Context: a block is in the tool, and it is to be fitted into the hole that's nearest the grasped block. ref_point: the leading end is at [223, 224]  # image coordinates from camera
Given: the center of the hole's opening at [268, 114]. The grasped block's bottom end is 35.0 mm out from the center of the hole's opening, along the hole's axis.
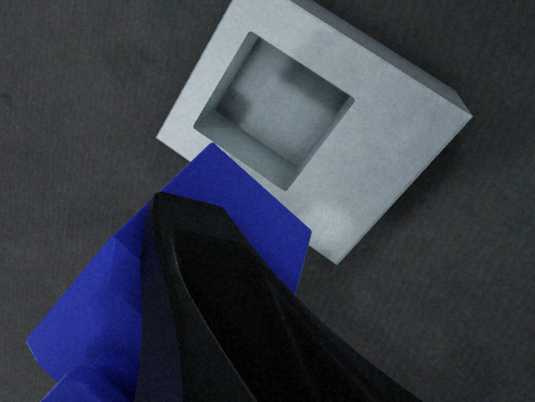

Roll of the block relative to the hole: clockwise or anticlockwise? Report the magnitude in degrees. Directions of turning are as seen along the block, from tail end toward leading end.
8 degrees clockwise

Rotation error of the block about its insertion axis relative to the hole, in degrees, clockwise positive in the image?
+8

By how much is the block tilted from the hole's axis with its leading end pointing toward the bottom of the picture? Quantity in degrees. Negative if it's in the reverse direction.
0

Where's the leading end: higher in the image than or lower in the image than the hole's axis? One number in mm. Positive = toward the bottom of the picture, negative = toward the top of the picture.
33

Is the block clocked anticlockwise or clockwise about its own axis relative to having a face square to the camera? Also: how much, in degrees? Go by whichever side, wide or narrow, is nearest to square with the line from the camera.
10 degrees clockwise
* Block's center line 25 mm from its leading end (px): [200, 260]
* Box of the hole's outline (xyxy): [192, 30, 356, 192]
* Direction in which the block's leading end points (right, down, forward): [0.34, -0.30, 0.89]
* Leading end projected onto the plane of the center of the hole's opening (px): [247, 186]
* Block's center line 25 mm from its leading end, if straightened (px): [200, 260]
